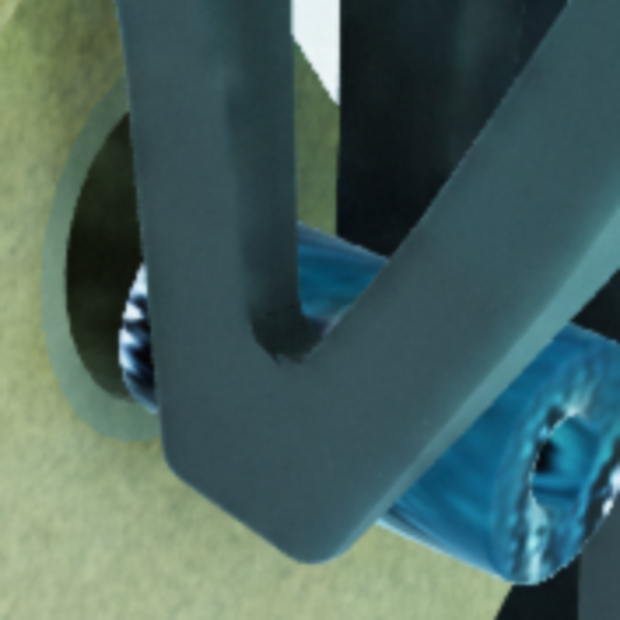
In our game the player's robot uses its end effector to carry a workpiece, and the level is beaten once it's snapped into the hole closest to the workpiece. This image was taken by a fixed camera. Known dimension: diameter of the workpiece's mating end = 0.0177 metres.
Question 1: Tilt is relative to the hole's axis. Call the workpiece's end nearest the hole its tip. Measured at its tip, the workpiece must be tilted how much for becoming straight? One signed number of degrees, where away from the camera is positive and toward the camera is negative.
+2°

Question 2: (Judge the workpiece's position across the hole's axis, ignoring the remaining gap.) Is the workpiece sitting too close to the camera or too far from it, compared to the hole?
Too far

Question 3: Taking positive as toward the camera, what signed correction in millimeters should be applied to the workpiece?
+2.8 mm

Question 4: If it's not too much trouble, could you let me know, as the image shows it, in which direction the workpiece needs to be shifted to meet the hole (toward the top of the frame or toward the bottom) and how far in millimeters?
Toward the top of the frame, 3.5 mm

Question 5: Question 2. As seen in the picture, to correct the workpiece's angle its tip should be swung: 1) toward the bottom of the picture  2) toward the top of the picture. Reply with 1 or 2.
1
